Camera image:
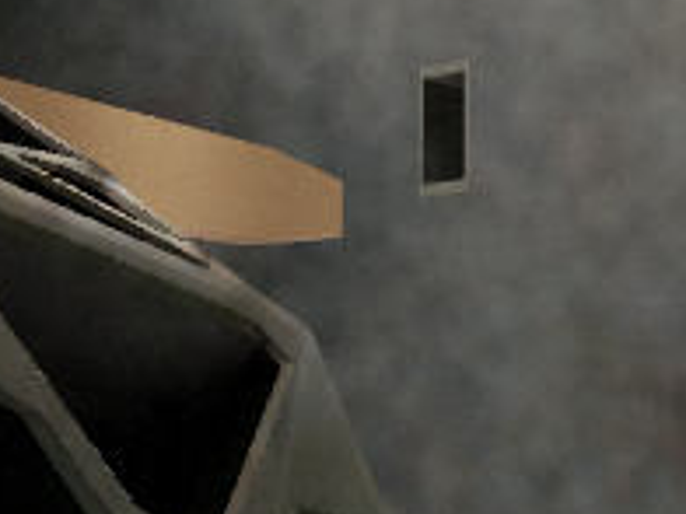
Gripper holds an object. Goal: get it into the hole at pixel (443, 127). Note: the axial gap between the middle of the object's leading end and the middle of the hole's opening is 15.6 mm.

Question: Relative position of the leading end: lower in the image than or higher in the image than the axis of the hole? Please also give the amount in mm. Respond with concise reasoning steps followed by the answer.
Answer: Leading end at (327, 210), hole at (443, 127)
Gap along the axis ≈ 15.6 mm
Pushed straight in, it lands at (501, 246)
Its miss has a component of 102.7 px toward the bottom of the picture
Scale that way ≈ 15.7 px/mm
Offset = 102.7 / 15.7 = 6.5 mm
Final answer: Lower, 6.5 mm

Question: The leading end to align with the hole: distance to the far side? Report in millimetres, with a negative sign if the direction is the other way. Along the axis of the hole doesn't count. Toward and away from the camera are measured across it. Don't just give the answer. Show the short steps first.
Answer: Leading end at (327, 210), hole at (443, 127)
Gap along the axis ≈ 15.6 mm
Pushed straight in, it lands at (501, 246)
Its miss has a component of 80.7 px to the near side
Scale that way ≈ 11.65 px/mm
Offset = 80.7 / 11.65 = 6.9 mm
Final answer: 6.9

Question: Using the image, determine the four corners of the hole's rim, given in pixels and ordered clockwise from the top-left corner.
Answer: (423, 78), (464, 70), (464, 179), (422, 184)

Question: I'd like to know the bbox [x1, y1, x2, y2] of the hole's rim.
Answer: [422, 70, 464, 184]

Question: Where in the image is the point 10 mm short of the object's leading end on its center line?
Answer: (199, 185)

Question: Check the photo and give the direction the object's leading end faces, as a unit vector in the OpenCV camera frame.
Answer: [0.75, 0.25, 0.62]
